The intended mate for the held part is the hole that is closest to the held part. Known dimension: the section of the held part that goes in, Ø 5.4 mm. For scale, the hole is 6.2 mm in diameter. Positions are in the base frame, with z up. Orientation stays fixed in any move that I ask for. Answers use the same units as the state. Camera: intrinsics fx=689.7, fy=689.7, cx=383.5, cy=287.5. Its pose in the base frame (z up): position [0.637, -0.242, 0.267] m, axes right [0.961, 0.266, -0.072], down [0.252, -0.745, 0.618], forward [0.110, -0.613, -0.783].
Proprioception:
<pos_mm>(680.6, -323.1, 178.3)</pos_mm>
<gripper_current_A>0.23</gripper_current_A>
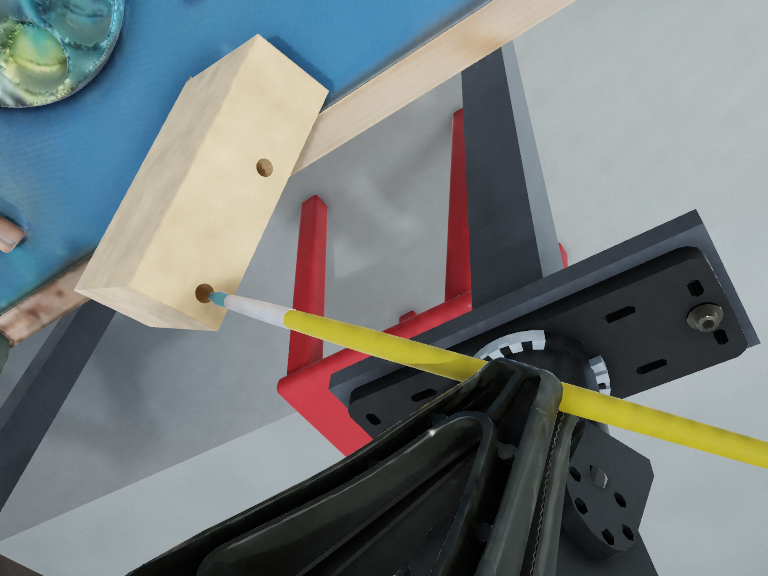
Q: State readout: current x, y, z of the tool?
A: (680.6, -323.1, 178.3)
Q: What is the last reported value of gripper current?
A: 0.23 A
